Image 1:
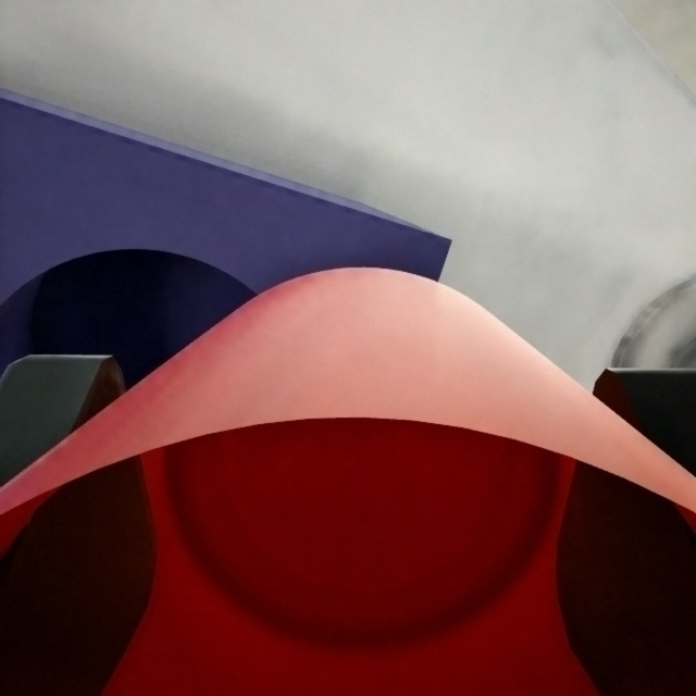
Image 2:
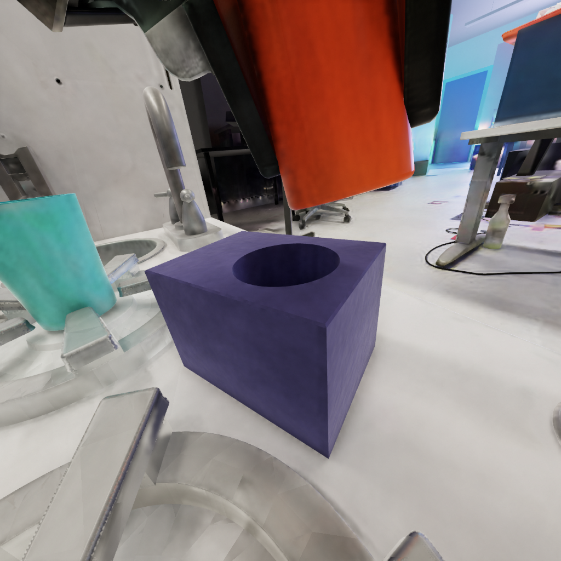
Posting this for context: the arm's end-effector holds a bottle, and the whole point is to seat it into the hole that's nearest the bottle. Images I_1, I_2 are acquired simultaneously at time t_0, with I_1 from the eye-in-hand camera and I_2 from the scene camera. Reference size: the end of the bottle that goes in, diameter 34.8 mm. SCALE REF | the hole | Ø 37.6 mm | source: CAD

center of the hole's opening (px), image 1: [141, 420]
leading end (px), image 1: [360, 461]
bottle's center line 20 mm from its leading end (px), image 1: [359, 555]
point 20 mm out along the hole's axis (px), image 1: [127, 499]
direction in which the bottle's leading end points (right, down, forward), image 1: [0.02, -0.17, 0.99]
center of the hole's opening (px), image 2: [285, 260]
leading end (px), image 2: [346, 195]
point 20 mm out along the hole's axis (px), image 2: [279, 201]
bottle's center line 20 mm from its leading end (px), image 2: [333, 118]
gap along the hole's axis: 20 mm
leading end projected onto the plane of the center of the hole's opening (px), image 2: [345, 259]
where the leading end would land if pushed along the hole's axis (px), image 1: [325, 392]

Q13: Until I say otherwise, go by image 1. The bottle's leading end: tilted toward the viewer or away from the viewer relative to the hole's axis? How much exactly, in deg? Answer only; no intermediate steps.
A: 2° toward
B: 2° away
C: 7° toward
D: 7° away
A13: D

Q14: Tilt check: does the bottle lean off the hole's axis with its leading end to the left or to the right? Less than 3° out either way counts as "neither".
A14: right

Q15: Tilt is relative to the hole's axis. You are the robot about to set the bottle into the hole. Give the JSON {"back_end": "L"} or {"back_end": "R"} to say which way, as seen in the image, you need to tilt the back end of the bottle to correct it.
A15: {"back_end": "R"}

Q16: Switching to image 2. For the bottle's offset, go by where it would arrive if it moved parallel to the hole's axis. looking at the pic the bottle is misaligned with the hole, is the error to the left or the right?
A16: to the right

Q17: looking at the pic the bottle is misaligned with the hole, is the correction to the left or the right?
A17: to the left

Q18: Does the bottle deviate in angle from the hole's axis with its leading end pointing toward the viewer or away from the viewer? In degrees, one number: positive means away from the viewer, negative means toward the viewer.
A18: -7

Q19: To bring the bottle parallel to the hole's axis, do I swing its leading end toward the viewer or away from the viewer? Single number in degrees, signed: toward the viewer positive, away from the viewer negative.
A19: -7
